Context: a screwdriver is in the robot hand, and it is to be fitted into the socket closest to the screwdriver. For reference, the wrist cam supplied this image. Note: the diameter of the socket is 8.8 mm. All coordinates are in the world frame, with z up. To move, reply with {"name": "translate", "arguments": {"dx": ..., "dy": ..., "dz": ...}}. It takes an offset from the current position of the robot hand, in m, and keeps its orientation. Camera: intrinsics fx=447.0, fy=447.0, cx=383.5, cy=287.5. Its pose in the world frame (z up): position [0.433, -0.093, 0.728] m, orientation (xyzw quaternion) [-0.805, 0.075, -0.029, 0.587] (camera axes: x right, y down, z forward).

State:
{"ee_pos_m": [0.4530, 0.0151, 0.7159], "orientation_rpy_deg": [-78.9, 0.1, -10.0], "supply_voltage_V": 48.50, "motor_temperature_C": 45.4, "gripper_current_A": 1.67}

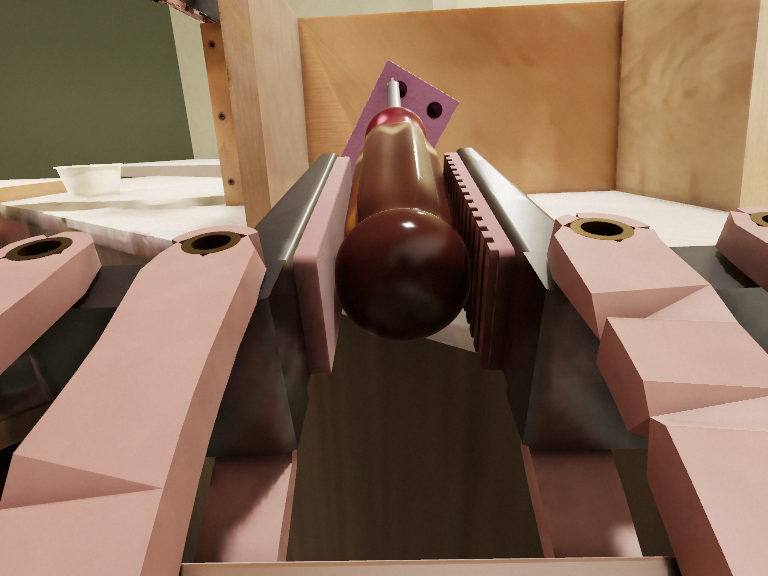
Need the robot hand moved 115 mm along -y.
{"name": "translate", "arguments": {"dx": 0.0000, "dy": -0.1150, "dz": 0.0000}}

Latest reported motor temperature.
45.4 C
